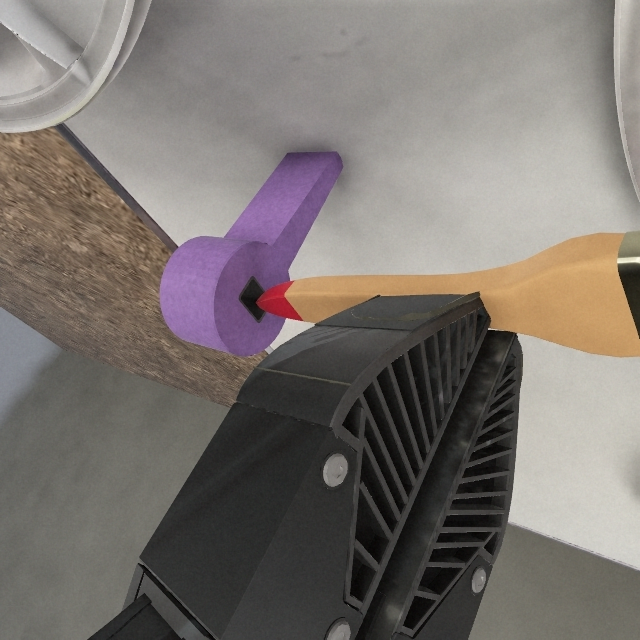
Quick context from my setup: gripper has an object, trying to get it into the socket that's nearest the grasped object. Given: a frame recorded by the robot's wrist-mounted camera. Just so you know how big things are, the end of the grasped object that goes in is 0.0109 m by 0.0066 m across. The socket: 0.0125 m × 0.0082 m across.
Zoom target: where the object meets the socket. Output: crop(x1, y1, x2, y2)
crop(210, 210, 360, 360)
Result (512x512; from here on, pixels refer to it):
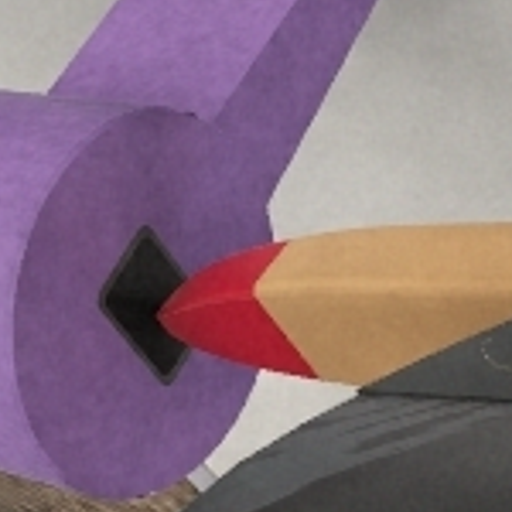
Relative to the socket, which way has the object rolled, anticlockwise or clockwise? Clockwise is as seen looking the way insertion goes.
clockwise
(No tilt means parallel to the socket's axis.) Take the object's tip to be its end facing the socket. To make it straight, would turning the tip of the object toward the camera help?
Yes
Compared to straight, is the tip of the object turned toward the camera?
No
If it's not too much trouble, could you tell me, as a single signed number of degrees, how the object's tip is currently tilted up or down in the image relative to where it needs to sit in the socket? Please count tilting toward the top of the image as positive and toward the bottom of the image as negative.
-6°
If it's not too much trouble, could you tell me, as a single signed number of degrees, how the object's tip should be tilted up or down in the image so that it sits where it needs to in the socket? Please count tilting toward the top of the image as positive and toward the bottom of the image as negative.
+6°
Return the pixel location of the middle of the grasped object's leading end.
(176, 311)
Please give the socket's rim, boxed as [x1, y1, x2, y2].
[102, 231, 206, 380]
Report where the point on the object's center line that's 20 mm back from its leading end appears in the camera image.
(311, 311)
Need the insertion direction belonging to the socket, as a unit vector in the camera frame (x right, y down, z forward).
[-0.82, -0.17, 0.54]
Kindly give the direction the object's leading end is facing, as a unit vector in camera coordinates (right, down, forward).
[-0.66, -0.02, 0.75]
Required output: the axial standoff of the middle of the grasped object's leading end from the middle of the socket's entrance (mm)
2
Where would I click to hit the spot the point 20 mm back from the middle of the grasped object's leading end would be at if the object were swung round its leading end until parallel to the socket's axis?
(351, 345)
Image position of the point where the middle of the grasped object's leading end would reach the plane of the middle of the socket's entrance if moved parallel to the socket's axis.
(155, 308)
